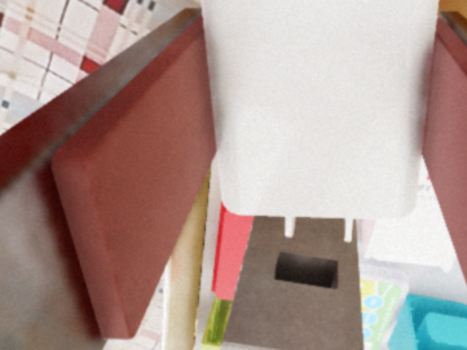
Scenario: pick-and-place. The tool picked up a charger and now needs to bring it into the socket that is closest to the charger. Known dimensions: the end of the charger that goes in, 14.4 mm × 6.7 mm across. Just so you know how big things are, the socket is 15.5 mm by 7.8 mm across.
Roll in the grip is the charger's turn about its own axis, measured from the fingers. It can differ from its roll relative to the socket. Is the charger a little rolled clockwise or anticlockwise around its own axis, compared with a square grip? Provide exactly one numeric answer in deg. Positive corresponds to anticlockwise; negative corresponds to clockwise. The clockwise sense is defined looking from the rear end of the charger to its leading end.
-3
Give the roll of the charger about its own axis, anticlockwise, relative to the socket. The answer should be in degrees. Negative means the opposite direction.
-3
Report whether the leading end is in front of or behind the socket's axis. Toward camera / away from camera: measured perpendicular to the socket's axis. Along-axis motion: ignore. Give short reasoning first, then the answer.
Leading end at (319, 234), socket at (307, 269)
Gap along the axis ≈ 16.7 mm
Pushed straight in, it lands at (306, 287)
Its miss has a component of 17.2 px toward the viewer
Scale that way ≈ 3.75 px/mm
Offset = 17.2 / 3.75 = 4.6 mm
Answer: In front
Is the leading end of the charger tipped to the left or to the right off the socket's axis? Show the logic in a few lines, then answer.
Leading end at (319, 234)
50 mm back along its center line: (319, 16)
If it were straight, that would be at (370, 21)
The difference has a component of 51.2 px to the left
At about 5.68 px/mm, that's 51.2 / 5.68 = 9.0 mm
Its rear end leans asin(9.0 / 50) = 10° that way, so its leading end points to the right
Answer: Right
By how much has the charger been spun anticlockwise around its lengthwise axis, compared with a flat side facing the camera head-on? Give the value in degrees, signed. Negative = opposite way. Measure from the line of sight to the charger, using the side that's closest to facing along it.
-5
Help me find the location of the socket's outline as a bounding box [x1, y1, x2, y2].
[273, 251, 338, 289]
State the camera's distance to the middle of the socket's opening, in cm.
11.2 cm
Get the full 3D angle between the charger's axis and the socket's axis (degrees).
10 deg
